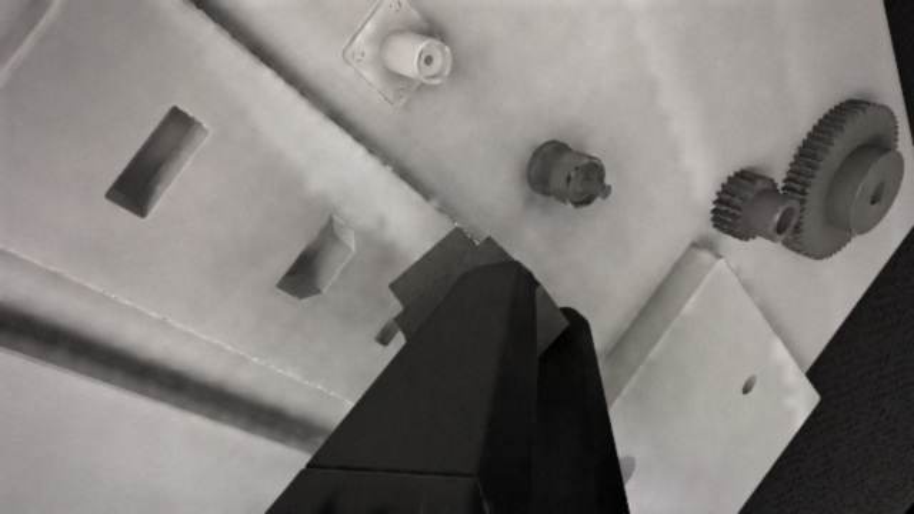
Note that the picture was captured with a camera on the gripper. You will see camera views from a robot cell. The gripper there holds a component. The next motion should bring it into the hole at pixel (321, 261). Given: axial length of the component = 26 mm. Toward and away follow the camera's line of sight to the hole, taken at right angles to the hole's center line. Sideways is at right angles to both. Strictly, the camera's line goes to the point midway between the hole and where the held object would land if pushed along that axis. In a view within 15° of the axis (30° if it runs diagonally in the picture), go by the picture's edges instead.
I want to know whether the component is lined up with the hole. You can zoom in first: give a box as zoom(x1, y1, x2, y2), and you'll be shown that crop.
zoom(250, 90, 540, 380)
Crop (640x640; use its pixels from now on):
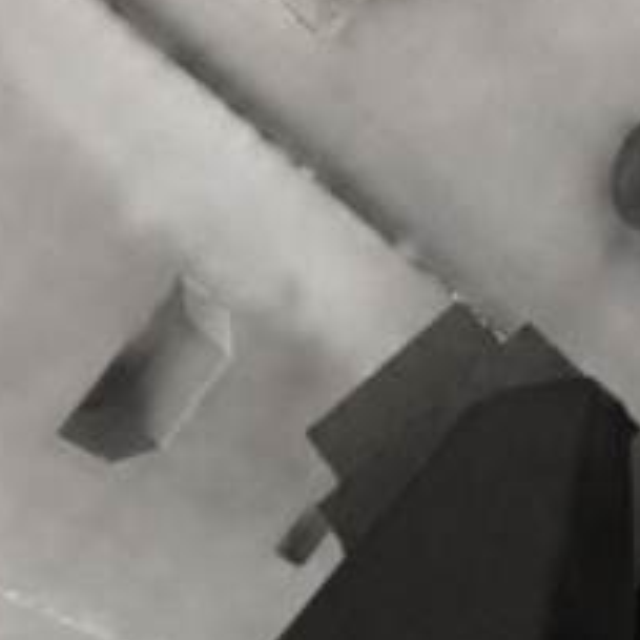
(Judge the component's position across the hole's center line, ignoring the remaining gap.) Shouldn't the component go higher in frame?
No
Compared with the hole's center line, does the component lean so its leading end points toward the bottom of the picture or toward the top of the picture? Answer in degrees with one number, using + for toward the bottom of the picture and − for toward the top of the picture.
-8
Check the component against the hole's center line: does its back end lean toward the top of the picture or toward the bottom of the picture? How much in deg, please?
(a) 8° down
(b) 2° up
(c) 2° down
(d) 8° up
a
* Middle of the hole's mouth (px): (156, 379)
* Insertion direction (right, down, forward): [-0.54, -0.38, 0.75]
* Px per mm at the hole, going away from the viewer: 9.0
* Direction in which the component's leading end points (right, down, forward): [-0.43, -0.47, 0.77]
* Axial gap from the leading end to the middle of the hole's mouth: 27.9 mm
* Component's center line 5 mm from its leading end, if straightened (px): (439, 419)
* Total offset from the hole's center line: 13.7 mm
